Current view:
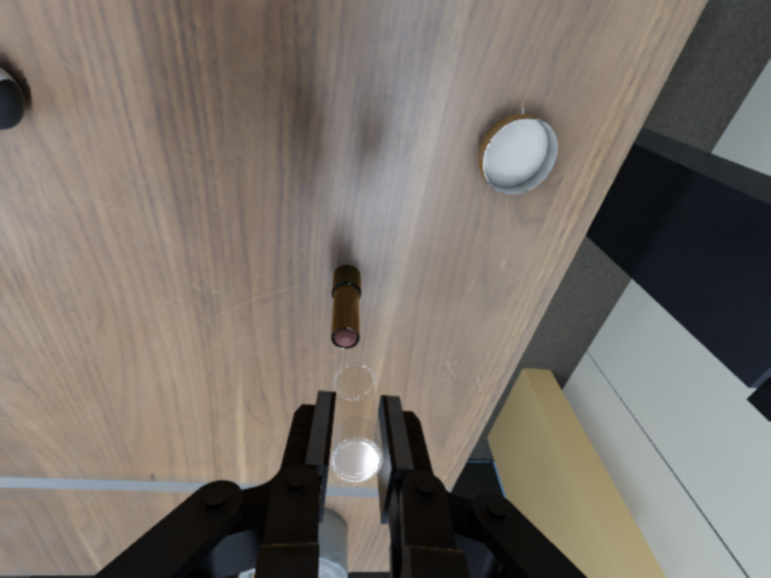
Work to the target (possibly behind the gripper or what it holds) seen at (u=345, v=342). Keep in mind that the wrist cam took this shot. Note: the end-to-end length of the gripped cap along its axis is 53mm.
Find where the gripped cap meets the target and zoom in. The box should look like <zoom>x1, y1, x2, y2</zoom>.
<zoom>300, 290, 460, 450</zoom>
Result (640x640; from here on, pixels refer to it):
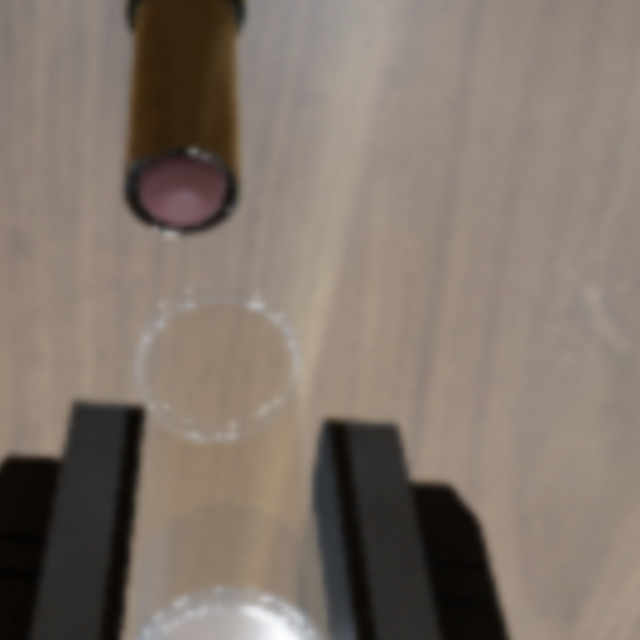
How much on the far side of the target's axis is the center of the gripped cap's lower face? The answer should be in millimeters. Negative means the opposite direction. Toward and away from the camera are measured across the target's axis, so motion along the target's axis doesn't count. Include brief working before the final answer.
Leading end at [218, 355], target at [181, 210]
Gap along the axis ≈ 26.8 mm
Pushed straight on, it lands at [217, 194]
Its miss has a component of 16.0 px toward the camera
Scale that way ≈ 5.78 px/mm
Offset = 16.0 / 5.78 = 2.8 mm
Answer: -2.8
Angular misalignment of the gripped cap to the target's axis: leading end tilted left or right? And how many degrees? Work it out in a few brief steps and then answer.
Leading end at [218, 355]
30 mm back along its center line: [222, 515]
If it were straight, that would be at [219, 593]
The difference has a component of 1.4 px right
At about 10.48 px/mm, that's 1.4 / 10.48 = 0.1 mm
Its tail end leans asin(0.1 / 30) = 0° that way
Answer: 0°
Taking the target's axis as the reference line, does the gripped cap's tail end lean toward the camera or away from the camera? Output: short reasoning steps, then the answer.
If it were straight, the gripped cap would be seen about 49° from end-on
It's seen about 29° from end-on
Its tail end leans 49 - 29 = 20° toward the camera, so its leading end points away from the camera
Answer: toward
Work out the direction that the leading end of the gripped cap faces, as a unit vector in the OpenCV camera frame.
[-0.09, -0.28, 0.96]
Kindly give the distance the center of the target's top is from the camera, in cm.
19.9 cm
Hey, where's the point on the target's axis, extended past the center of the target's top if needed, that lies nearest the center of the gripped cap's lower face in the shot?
[178, 372]
